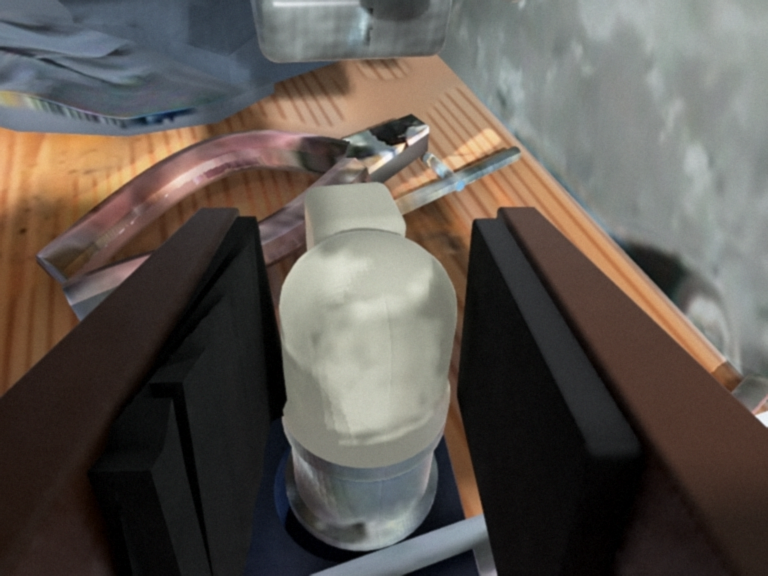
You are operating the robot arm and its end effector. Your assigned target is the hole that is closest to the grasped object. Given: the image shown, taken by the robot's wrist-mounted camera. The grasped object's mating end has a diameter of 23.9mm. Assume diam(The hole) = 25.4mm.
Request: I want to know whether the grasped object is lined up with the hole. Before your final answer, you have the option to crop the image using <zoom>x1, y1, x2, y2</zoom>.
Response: <zoom>120, 106, 590, 576</zoom>
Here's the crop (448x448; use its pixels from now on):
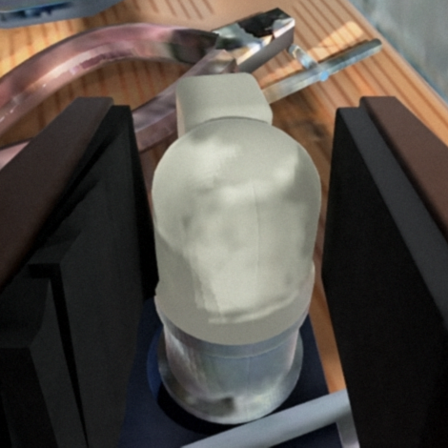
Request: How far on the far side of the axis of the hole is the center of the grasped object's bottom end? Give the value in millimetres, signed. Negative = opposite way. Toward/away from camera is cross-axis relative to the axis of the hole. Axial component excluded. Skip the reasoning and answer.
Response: -1.6
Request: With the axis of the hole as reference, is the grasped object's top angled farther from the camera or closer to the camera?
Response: Farther
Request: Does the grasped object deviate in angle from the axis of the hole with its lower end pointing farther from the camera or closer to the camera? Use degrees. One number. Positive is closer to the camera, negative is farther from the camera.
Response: 10
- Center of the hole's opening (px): (218, 359)
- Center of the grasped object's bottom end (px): (230, 351)
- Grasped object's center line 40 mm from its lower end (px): (238, 164)
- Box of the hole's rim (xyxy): [146, 295, 287, 435]
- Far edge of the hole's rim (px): (222, 295)
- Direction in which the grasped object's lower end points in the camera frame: [-0.05, 0.78, 0.63]
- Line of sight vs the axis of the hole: 21°
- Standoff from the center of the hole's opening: 7.5 mm
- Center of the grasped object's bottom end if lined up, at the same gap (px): (218, 342)
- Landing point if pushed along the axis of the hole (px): (229, 368)
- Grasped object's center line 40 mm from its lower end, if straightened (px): (241, 206)
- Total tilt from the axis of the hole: 10°
